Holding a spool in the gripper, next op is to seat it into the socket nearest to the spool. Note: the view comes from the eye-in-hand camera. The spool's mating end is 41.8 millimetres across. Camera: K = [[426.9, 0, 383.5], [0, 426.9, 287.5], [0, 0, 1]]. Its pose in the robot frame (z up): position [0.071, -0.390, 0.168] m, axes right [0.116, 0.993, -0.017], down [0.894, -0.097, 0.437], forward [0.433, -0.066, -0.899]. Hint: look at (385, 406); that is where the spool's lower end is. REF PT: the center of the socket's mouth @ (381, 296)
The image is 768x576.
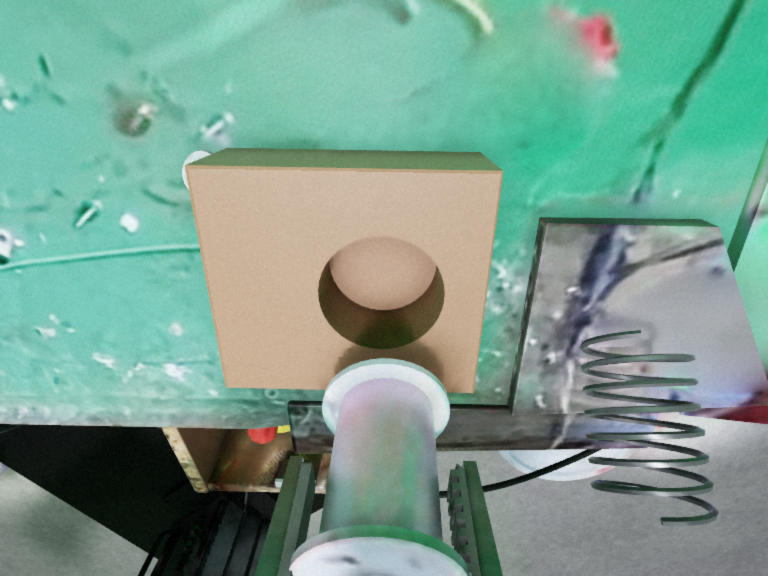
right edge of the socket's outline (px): (444, 298)
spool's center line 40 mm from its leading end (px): (382, 526)
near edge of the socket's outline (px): (382, 235)
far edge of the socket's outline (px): (379, 349)
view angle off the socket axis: 27°
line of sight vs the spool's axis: 47°
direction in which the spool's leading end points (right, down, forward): [0.03, -0.52, 0.86]
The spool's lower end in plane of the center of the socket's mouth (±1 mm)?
no
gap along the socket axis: 19.4 mm
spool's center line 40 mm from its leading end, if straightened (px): (383, 517)
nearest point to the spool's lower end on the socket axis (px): (379, 325)
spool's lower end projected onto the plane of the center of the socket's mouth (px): (386, 371)
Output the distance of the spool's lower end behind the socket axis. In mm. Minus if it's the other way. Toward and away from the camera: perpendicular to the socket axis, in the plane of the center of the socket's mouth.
31.4
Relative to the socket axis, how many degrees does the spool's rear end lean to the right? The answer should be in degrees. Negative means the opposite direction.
0
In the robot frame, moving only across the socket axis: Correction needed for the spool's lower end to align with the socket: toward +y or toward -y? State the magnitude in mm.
+y, 1.8 mm
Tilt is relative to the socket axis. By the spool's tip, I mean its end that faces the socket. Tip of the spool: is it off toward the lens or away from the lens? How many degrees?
Toward the lens, 5°
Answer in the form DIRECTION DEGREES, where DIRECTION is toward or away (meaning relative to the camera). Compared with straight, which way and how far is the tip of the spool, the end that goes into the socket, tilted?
toward 5
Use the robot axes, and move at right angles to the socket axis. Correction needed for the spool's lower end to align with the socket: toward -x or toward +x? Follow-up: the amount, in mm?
-x, 31.5 mm
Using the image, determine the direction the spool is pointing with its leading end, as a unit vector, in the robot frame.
[-0.09, 0.02, -1.00]
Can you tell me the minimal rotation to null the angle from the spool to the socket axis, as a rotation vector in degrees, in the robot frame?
[-1, -5, 0]
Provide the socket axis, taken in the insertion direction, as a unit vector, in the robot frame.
[0.00, 0.00, -1.00]
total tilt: 5°
